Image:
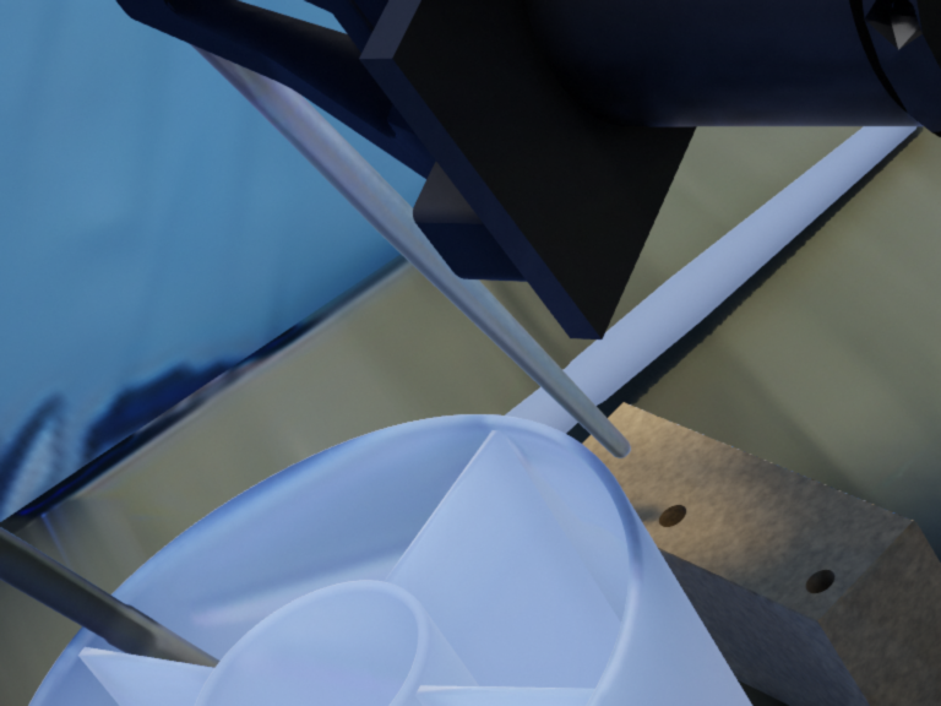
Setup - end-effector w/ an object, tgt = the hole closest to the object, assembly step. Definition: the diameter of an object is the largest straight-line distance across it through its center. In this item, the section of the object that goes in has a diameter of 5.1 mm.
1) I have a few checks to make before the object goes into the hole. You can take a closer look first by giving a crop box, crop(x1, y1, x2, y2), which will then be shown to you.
crop(470, 290, 740, 560)
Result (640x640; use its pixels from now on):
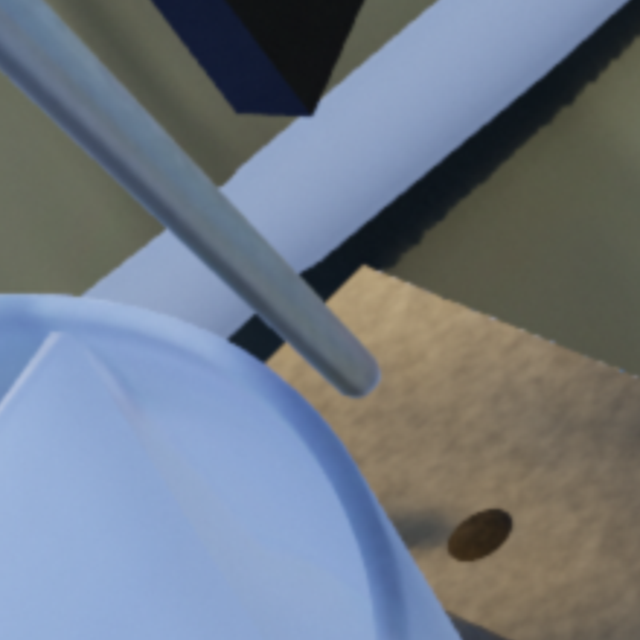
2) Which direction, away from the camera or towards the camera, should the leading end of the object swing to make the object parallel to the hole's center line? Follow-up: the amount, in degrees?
towards, 2°
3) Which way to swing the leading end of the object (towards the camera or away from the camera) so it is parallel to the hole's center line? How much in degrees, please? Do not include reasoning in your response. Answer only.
towards, 2°
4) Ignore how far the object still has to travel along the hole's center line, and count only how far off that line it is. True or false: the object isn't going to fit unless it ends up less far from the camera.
False
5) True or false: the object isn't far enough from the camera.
True
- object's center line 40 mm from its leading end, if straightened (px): (136, 25)
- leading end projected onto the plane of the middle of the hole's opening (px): (478, 557)
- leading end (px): (368, 386)
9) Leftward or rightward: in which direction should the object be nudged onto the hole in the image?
Rightward
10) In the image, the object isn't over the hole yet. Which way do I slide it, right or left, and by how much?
Right, 1.1 mm
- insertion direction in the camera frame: [0.47, 0.71, 0.53]
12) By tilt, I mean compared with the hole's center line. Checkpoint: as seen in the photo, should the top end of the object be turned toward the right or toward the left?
right
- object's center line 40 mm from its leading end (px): (70, 84)
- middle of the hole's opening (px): (480, 535)
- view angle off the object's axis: 54°
